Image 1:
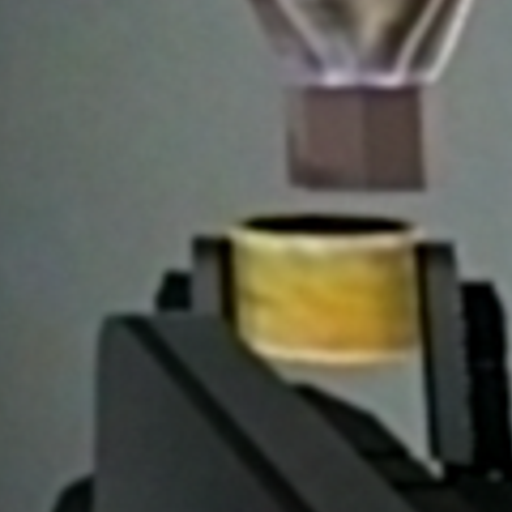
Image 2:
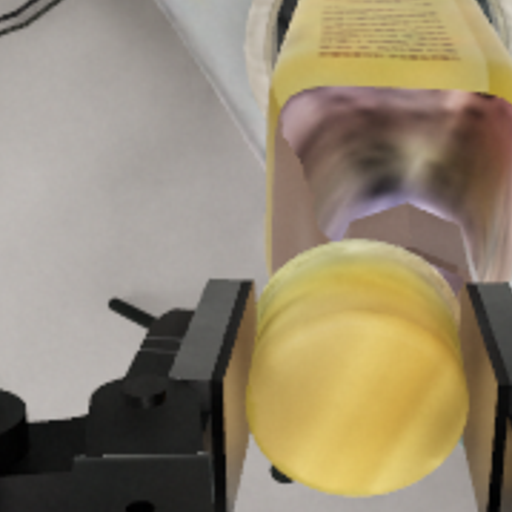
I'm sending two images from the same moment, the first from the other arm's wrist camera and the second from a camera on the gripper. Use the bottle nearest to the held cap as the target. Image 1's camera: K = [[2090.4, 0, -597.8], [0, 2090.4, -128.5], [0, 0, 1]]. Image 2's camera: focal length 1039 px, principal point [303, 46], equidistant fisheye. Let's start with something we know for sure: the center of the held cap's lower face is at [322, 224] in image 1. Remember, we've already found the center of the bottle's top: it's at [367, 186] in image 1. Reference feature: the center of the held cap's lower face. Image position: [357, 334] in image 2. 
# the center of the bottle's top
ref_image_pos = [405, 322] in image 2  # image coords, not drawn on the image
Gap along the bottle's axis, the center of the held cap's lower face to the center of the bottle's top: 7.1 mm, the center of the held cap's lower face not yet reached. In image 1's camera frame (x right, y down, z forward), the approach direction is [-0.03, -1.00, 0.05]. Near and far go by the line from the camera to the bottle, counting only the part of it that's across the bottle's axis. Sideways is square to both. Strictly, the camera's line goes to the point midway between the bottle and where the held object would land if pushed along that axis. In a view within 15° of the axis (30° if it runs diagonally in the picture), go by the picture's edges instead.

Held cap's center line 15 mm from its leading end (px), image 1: [327, 306]
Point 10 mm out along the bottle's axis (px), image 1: [370, 240]
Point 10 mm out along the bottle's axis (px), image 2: [407, 353]
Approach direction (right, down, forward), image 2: [0.05, -0.23, 0.97]
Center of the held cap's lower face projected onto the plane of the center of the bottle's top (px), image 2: [357, 312]
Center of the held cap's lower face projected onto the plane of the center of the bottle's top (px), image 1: [320, 186]
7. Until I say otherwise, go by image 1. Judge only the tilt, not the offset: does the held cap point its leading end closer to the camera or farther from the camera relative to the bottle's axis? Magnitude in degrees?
1 deg closer
